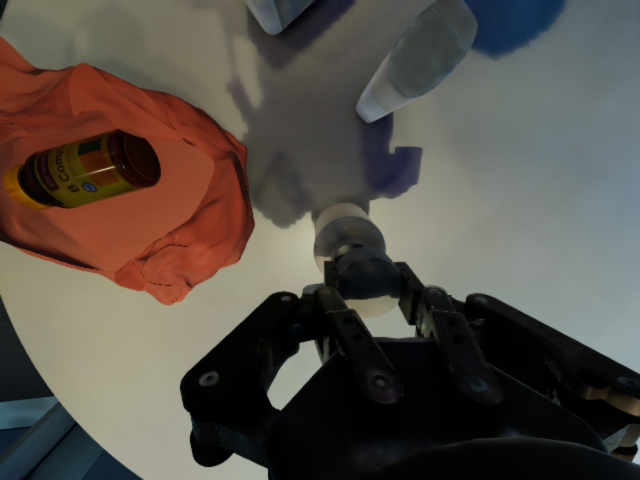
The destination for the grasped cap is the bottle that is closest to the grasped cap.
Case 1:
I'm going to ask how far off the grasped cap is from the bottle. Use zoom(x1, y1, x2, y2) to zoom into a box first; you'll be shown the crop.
zoom(310, 210, 420, 320)
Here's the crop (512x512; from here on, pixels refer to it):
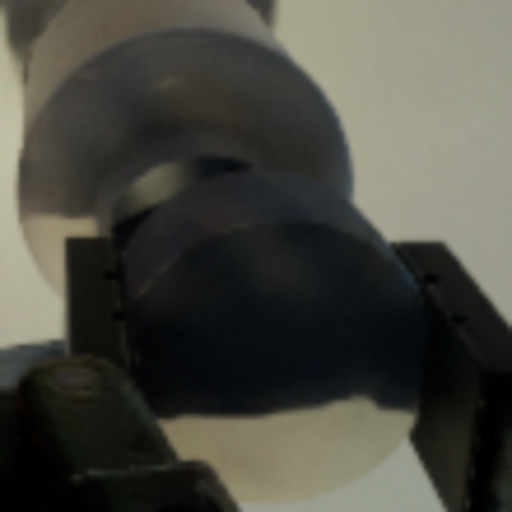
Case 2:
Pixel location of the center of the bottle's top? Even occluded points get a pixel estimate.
(203, 254)
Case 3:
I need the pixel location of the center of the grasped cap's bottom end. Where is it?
(251, 300)
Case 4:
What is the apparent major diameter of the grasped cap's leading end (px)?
282
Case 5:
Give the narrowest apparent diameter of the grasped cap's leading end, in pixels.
250
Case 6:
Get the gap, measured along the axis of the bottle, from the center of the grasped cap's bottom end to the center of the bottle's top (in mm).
16.2
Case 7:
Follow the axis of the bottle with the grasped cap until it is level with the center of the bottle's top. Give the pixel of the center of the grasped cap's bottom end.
(234, 253)
